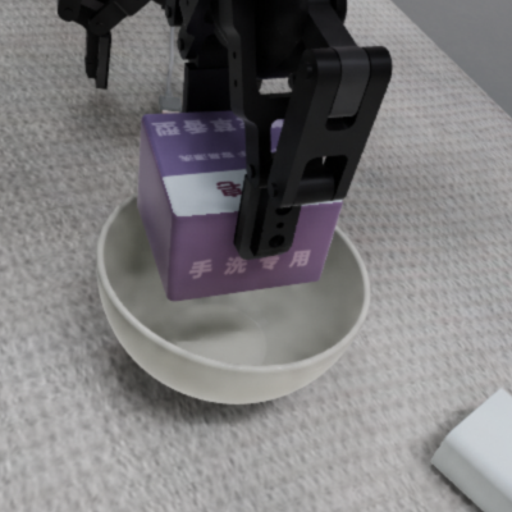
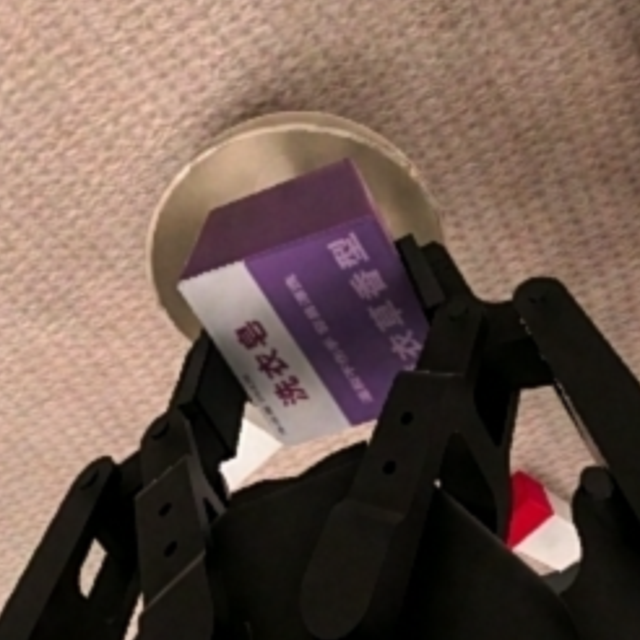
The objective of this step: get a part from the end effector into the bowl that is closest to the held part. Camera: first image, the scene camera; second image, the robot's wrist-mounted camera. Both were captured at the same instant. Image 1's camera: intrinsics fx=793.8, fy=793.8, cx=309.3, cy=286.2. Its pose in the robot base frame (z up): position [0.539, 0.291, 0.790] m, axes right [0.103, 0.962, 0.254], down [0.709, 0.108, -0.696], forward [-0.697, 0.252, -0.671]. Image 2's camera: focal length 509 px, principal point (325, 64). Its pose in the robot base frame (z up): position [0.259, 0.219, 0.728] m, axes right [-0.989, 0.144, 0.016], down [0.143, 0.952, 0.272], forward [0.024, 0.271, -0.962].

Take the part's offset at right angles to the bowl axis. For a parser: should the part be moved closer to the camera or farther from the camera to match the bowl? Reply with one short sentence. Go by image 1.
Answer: It should be moved closer to the camera.
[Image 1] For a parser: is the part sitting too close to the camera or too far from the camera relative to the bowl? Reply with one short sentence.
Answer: It is too far from the camera.
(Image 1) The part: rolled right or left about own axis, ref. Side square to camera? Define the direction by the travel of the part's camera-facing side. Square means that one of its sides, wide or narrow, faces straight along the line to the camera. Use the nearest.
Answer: Right
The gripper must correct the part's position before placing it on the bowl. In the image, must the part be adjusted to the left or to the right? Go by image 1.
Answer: To the right
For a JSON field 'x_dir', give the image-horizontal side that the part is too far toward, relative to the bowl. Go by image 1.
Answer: left
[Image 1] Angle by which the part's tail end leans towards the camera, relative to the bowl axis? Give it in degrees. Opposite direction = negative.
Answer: 2
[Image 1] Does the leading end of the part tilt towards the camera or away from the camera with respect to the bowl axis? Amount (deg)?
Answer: Away, 2°
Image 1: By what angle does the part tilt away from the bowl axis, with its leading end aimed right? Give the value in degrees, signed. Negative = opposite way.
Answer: 0
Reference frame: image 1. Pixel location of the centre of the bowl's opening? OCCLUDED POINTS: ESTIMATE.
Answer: (239, 261)
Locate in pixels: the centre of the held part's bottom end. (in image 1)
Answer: (227, 244)
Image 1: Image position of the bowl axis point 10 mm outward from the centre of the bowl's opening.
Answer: (243, 244)
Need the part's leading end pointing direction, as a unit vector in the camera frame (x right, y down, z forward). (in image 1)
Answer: [-0.25, 0.67, 0.70]
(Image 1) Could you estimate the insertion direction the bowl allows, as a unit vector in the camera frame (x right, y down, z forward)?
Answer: [-0.25, 0.70, 0.67]
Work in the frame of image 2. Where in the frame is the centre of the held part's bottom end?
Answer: (318, 254)
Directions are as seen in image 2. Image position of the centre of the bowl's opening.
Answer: (298, 266)
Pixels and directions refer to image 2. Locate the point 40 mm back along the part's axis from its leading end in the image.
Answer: (314, 335)
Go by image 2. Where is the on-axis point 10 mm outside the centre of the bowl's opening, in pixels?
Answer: (297, 283)
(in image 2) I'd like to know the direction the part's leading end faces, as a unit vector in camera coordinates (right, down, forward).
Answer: [0.02, -0.27, 0.96]
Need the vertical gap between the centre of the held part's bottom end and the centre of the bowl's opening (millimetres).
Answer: 2 mm
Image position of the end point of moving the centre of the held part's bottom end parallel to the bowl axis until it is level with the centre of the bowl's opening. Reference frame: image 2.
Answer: (318, 252)
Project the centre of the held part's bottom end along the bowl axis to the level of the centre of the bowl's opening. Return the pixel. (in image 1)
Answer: (226, 246)
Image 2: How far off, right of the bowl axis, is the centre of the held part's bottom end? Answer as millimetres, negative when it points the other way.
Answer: 8
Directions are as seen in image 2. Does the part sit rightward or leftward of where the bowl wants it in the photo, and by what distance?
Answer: Rightward, 8 mm
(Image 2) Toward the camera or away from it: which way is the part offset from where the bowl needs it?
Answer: Toward
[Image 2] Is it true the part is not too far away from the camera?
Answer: Yes
